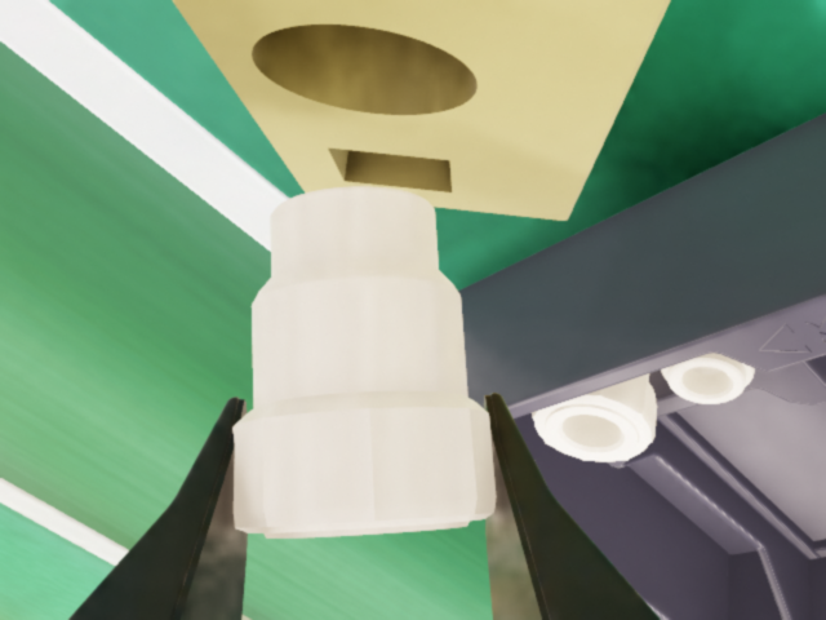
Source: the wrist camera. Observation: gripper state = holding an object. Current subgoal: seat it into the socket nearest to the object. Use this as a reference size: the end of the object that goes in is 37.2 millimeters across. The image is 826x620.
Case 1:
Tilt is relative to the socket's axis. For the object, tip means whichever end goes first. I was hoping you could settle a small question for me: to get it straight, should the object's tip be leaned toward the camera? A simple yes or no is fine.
Yes
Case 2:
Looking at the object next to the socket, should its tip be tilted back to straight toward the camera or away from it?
Its tip should be tilted back toward the camera.
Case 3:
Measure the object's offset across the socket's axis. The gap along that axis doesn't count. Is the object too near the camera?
No
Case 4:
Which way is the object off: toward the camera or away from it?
Away from the camera, 13 mm.
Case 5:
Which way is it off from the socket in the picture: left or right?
Right
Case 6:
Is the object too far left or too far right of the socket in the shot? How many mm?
Right, 1 mm
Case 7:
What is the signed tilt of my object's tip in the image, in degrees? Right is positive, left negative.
-10°
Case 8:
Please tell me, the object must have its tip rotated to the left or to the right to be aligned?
To the right.
